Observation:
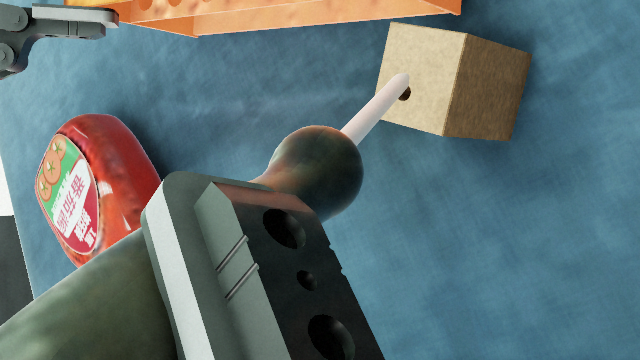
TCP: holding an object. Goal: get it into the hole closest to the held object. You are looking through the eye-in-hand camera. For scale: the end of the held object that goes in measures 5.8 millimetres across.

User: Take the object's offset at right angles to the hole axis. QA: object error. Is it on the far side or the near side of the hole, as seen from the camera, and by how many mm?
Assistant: Near side, 8.6 mm
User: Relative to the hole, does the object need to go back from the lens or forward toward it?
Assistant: Back from the lens, 8.6 mm.
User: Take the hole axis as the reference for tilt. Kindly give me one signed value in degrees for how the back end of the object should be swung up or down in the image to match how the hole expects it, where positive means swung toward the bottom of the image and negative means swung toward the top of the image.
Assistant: -17°
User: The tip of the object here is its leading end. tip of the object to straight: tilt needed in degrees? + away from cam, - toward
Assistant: -23°
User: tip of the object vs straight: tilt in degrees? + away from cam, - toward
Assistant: +23°
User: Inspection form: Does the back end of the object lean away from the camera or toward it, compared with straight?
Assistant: The back end leans 23° toward the camera.
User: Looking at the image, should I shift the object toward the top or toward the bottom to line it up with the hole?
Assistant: Shift it toward the bottom of the image.
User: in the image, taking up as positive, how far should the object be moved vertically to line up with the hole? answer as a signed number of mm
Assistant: -5.5 mm
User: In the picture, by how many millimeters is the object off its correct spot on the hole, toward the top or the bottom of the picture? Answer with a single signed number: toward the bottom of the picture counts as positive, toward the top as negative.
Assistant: -5.5 mm
